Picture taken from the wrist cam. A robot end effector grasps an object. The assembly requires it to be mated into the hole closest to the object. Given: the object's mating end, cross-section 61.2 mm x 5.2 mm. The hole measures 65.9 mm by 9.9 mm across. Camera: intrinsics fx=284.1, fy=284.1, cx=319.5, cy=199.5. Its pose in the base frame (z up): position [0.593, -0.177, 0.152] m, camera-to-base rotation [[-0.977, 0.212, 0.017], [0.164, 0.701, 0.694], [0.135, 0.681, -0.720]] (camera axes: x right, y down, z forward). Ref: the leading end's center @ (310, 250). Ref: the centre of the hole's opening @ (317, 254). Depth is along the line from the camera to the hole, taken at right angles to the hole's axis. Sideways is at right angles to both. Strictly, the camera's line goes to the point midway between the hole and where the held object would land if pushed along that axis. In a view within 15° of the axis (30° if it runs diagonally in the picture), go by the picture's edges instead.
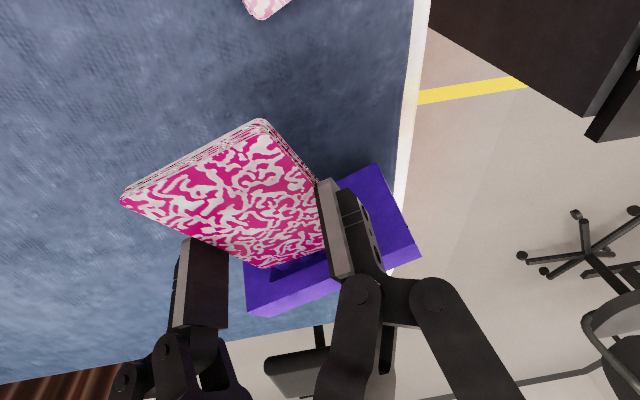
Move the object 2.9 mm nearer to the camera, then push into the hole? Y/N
No. Twist the object 4° anticlockwise, as seen from its tail end. Then make that move, and guide it straight in.
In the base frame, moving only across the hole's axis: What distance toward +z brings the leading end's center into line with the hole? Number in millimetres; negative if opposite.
2.2
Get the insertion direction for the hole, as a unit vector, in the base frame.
[-0.32, 0.93, -0.21]
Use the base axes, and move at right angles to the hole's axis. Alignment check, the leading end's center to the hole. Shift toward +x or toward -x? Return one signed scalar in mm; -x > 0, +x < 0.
1.9
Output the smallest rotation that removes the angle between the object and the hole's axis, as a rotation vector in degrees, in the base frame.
[0, 0, 1]
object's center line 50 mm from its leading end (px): (256, 213)
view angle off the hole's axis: 31°
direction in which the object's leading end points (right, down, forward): [0.42, 0.44, 0.79]
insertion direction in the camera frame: [0.43, 0.44, 0.79]
